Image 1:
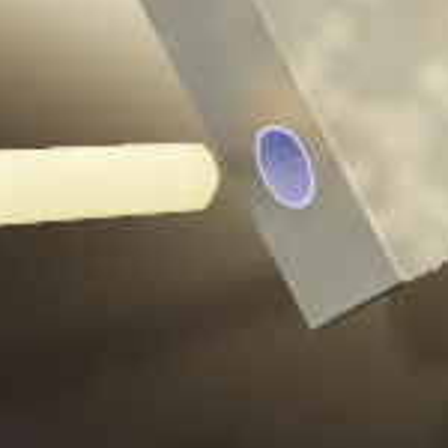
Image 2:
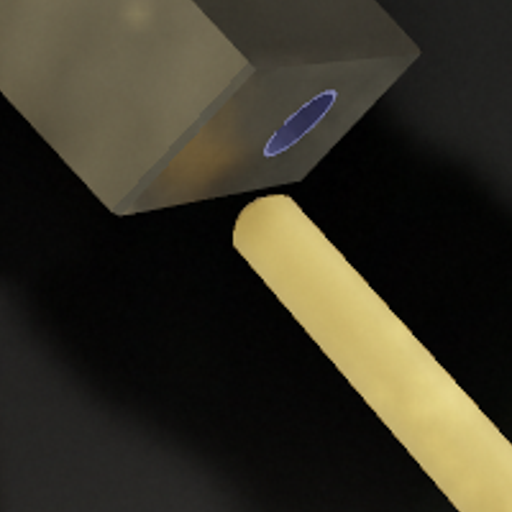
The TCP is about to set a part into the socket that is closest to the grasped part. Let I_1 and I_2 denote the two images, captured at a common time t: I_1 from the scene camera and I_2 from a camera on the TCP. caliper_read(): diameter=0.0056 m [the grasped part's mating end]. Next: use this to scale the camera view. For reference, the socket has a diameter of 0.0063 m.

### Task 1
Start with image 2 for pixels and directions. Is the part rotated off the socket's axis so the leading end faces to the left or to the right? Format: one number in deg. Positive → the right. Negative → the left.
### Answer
+1
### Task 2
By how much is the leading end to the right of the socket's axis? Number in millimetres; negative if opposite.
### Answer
-6.8
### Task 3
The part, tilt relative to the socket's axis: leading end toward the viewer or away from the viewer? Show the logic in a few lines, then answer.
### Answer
If it were straight, the part would be seen about 77° from end-on
It's seen about 60° from end-on
Its back end leans 77 - 60 = 17° toward the viewer, so its leading end points away from the viewer
Answer: Away
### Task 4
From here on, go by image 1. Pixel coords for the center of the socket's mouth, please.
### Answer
x=284, y=166
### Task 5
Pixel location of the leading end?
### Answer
x=206, y=175
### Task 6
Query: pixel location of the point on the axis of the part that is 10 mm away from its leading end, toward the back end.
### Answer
x=102, y=181
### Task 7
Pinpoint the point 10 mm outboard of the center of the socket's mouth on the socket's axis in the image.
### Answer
x=188, y=211
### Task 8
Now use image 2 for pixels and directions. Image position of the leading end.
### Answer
x=255, y=214
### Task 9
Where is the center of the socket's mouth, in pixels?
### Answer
x=300, y=123
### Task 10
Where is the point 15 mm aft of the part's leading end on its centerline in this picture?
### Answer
x=377, y=354
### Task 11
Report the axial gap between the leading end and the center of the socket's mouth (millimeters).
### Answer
2.8 mm
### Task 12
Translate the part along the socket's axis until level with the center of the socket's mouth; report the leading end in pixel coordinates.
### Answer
x=229, y=186
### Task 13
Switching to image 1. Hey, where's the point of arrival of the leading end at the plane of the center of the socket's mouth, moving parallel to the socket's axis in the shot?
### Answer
x=232, y=163
